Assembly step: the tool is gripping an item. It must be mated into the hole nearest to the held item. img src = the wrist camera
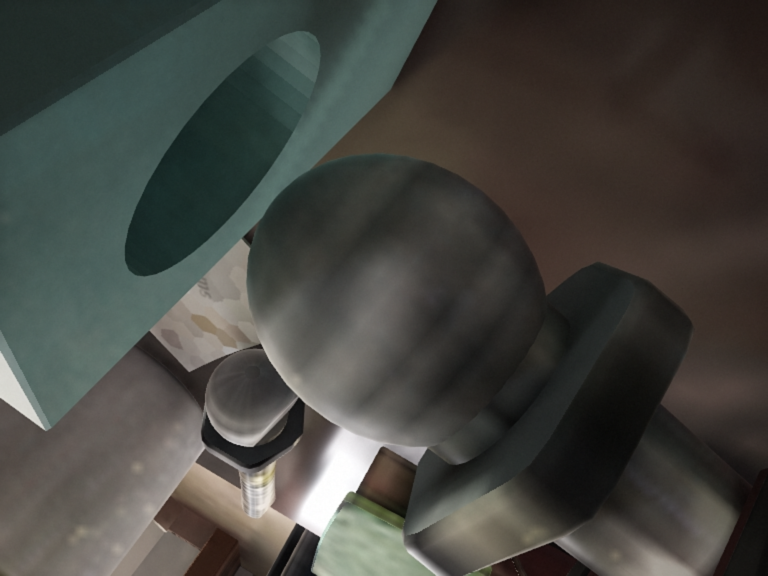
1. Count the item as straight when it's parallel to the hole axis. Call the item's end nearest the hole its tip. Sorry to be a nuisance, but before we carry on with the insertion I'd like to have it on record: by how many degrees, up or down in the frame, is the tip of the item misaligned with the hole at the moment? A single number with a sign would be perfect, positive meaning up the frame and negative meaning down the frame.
+2°

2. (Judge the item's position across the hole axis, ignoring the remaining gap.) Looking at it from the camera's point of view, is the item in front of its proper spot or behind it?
behind

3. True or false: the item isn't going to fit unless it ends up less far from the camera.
True

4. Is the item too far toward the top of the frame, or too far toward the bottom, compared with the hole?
Too far toward the bottom

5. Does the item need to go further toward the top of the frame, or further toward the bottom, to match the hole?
Further toward the top

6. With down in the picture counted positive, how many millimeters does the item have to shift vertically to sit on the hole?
-0.7 mm
